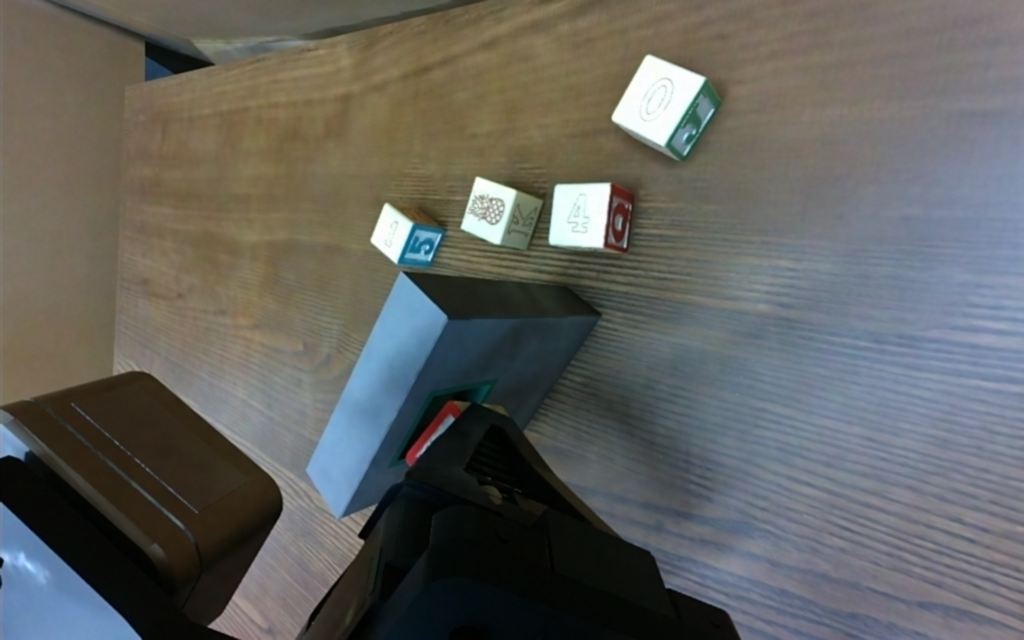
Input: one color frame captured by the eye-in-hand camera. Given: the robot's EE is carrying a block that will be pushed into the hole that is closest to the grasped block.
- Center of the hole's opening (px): [445, 421]
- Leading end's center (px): [454, 429]
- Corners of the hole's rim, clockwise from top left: [433, 396], [491, 384], [456, 441], [396, 461]
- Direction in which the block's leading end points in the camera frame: [-0.57, -0.61, 0.56]
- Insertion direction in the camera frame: [-0.66, -0.60, 0.45]
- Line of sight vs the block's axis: 62°
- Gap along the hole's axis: 12.1 mm
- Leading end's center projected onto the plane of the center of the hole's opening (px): [435, 407]
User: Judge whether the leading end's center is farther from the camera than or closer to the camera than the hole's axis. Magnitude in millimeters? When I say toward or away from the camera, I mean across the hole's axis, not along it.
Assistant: Closer, 16.4 mm
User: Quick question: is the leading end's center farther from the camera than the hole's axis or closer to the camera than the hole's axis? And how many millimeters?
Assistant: Closer, 16.4 mm
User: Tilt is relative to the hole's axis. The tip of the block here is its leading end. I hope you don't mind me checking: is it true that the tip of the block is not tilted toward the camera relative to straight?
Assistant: Yes
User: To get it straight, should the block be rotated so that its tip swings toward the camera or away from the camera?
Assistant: Toward the camera
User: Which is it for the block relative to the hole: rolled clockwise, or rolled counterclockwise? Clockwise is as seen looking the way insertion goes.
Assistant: Clockwise
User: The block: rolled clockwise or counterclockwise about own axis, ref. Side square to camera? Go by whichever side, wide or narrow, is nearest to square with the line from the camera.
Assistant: Counterclockwise
